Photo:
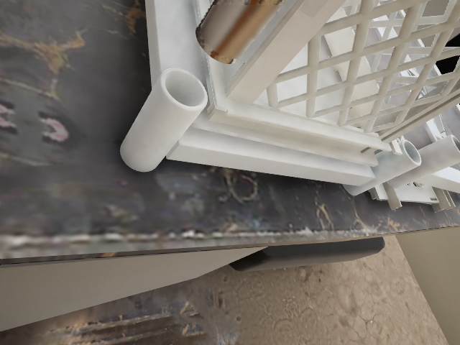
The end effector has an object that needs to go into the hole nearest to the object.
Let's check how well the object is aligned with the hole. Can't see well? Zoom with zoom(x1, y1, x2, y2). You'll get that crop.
zoom(100, 0, 300, 200)
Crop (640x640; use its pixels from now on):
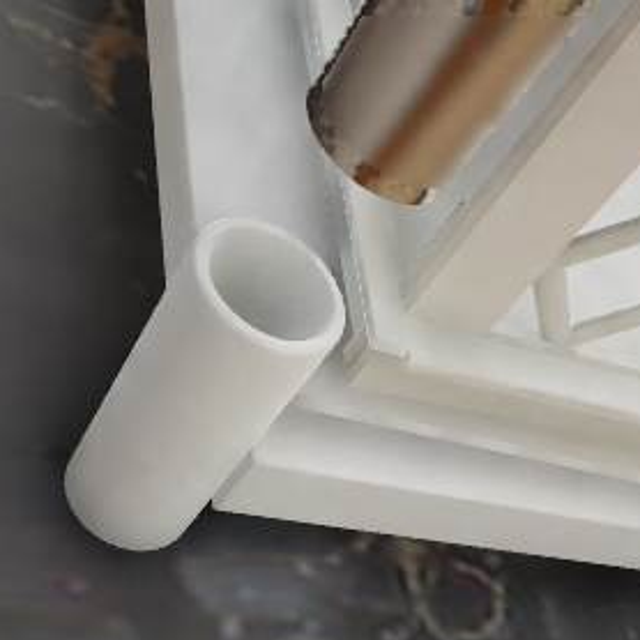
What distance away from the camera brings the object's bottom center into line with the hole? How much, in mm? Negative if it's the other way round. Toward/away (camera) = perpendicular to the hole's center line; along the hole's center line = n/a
6
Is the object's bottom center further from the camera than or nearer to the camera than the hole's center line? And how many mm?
Nearer, 6 mm
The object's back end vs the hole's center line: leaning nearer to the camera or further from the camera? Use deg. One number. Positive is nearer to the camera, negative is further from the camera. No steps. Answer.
3
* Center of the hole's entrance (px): (273, 283)
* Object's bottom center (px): (378, 138)
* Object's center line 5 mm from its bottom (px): (406, 100)
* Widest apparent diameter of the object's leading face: 169 px
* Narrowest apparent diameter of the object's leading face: 95 px
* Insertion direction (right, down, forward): [-0.53, 0.44, 0.72]
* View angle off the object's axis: 56°
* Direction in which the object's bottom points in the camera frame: [-0.53, 0.39, 0.75]
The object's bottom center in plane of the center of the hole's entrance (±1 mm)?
No
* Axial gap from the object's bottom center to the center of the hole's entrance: 28 mm
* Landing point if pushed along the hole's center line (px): (256, 315)
